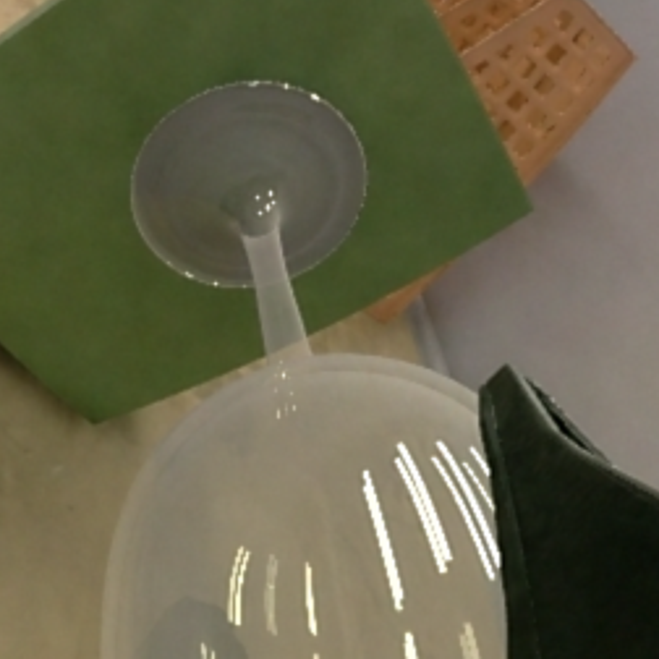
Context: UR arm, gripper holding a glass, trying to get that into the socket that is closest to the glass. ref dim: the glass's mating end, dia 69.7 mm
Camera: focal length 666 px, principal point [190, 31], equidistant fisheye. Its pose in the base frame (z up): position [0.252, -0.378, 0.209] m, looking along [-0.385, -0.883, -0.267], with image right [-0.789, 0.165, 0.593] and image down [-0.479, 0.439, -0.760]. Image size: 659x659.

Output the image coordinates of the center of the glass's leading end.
[250, 190]
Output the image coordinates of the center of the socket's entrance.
[252, 190]
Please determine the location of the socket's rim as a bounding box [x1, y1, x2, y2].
[136, 82, 368, 280]
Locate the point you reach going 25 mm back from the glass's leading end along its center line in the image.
[261, 238]
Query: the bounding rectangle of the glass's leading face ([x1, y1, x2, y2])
[131, 80, 364, 283]
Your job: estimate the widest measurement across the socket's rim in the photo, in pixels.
232 px
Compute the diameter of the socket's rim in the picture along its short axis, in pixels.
197 px
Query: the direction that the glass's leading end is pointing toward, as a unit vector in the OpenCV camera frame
[-0.04, -0.29, 0.96]
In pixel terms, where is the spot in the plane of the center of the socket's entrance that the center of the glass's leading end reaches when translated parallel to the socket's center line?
[249, 179]
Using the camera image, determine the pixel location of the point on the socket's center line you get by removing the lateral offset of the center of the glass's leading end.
[253, 201]
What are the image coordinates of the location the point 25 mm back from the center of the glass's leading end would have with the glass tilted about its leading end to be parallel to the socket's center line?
[254, 240]
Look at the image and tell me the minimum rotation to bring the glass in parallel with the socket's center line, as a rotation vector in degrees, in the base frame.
[-4, 1, -3]
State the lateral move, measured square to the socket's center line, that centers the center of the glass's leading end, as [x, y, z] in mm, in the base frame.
[-3.2, 0.8, -2.3]
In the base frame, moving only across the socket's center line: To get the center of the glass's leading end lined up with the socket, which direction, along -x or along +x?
-x
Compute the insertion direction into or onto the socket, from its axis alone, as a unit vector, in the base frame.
[-0.25, -0.97, 0.00]
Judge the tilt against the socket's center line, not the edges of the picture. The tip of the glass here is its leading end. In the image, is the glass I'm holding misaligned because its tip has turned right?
No
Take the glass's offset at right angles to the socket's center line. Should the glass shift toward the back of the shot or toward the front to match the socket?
Toward the back
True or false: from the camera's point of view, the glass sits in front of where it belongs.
True
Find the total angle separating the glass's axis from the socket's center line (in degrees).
5°
